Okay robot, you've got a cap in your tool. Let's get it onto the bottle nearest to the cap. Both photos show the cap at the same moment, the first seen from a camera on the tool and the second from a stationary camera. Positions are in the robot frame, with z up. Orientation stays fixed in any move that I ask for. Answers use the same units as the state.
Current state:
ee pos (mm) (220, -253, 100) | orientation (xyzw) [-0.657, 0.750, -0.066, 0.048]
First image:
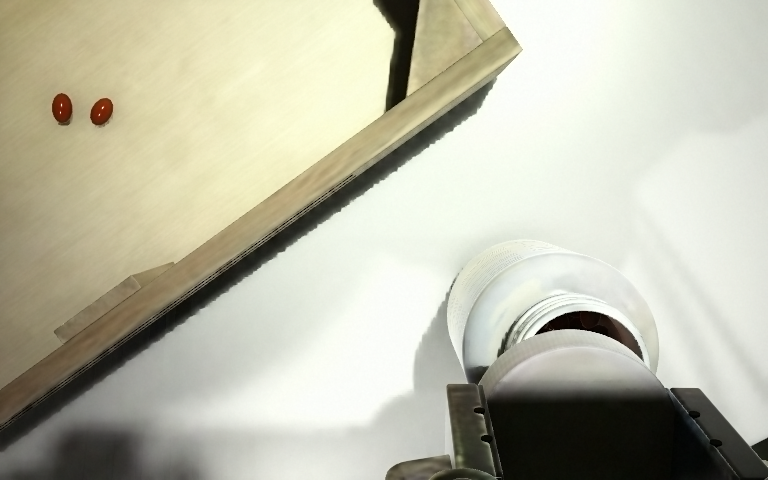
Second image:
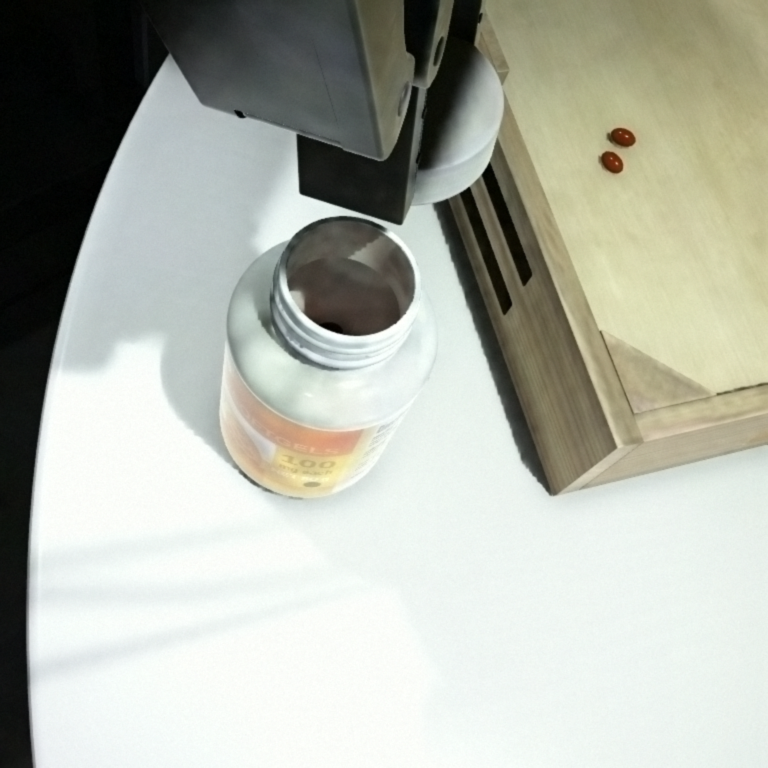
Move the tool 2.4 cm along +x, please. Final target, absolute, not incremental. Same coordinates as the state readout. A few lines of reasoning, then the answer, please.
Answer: Now at (220, -253, 100)
Move by (24, 0, 0)
x: 220 + 24 = 244
y: -253 + 0 = -253
z: 100 + 0 = 100
Answer: (244, -253, 100)
